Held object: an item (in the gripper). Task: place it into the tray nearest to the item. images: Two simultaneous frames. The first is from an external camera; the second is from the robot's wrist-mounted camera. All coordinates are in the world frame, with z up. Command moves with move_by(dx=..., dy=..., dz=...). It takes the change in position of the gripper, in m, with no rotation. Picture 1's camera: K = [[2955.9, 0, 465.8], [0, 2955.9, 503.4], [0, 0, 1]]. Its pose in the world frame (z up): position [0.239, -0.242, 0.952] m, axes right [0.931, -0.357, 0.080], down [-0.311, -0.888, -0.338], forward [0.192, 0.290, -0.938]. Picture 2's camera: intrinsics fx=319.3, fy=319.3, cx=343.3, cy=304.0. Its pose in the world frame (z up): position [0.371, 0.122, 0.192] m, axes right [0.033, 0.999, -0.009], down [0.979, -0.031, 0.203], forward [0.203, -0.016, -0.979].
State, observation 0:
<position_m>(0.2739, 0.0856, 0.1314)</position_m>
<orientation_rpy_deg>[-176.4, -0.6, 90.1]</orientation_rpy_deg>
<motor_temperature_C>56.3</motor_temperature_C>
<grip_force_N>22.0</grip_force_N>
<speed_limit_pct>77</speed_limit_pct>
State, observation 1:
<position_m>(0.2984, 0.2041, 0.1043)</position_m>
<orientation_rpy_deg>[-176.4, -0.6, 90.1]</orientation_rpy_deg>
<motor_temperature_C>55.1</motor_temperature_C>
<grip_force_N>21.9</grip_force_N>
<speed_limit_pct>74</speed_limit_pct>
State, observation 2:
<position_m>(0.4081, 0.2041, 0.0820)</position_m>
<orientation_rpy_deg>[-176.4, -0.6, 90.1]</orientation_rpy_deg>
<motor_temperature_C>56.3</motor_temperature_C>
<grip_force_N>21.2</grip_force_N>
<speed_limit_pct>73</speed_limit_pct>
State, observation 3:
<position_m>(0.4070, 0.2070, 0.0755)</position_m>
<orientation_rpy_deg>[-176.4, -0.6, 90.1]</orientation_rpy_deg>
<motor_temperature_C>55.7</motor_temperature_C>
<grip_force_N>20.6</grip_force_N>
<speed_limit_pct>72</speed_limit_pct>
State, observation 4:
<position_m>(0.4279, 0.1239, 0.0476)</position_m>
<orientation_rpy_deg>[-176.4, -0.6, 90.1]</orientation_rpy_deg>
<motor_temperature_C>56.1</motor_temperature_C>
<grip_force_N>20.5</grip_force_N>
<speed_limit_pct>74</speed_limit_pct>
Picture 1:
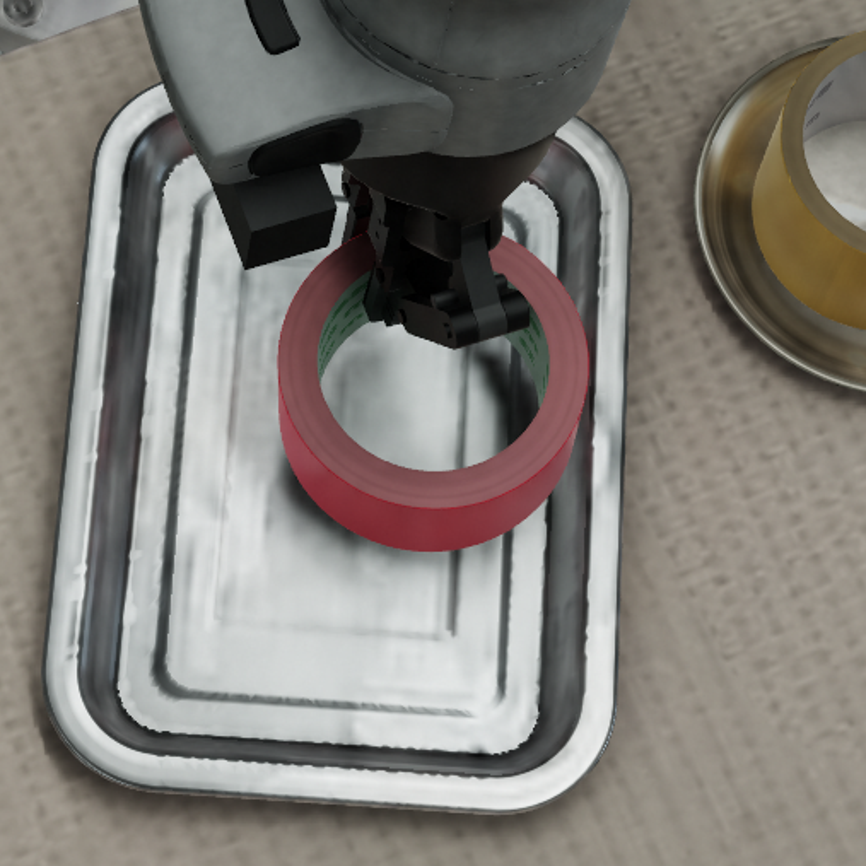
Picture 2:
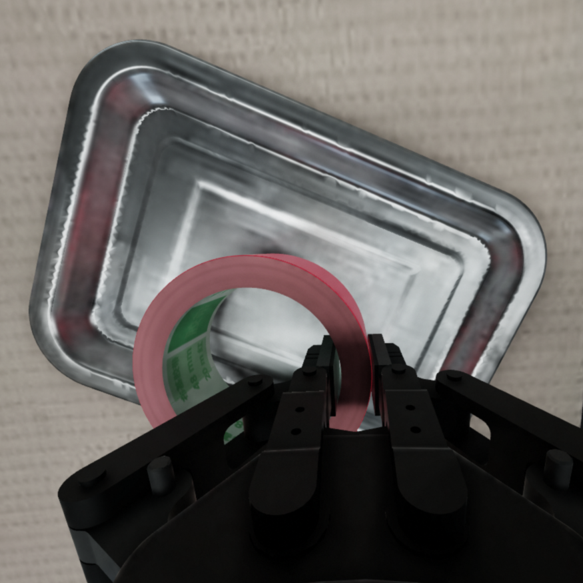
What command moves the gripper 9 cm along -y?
move_by(dx=0.0000, dy=-0.0900, dz=0.0000)

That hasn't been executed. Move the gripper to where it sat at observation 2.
move_by(dx=-0.0198, dy=0.0802, dz=0.0344)

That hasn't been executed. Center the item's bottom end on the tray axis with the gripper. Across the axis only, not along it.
move_by(dx=-0.0273, dy=0.0041, dz=0.0000)
